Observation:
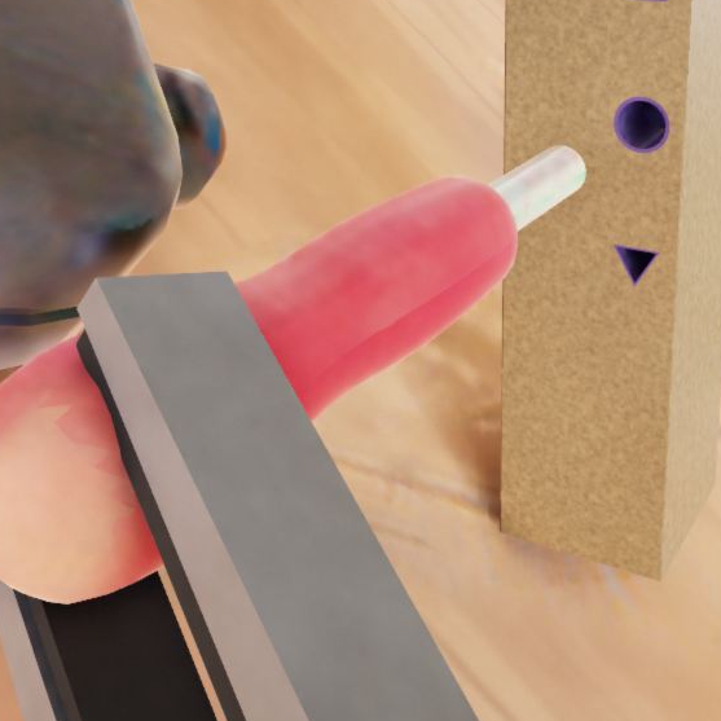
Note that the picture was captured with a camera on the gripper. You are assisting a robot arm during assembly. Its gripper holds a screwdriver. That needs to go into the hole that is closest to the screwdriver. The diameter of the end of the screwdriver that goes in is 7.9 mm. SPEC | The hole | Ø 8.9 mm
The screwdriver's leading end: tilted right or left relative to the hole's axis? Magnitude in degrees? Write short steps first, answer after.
Leading end at (563, 169)
50 mm back along its center line: (400, 270)
If it were straight, that would be at (409, 284)
The difference has a component of 9.5 px left
At about 7.37 px/mm, that's 9.5 / 7.37 = 1.3 mm
Its back end leans asin(1.3 / 50) = 1° that way, so its leading end points right
Answer: Right, 1°
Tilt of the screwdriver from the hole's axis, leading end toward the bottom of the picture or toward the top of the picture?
Down
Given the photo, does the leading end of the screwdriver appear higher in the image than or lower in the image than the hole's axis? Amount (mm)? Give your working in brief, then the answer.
Leading end at (563, 169), hole at (641, 125)
Gap along the axis ≈ 34.7 mm
Pushed straight in, it lands at (636, 114)
Its miss has a component of 9.7 px toward the top of the picture
Scale that way ≈ 5.39 px/mm
Offset = 9.7 / 5.39 = 1.8 mm
Answer: Higher, 1.8 mm
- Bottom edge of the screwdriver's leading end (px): (561, 193)
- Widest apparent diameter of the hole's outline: 50 px
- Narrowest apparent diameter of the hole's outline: 46 px
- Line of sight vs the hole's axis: 24°
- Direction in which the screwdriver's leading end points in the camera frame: [0.52, -0.22, 0.83]
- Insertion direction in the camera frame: [0.50, -0.25, 0.83]
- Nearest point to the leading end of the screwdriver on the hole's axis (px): (569, 181)
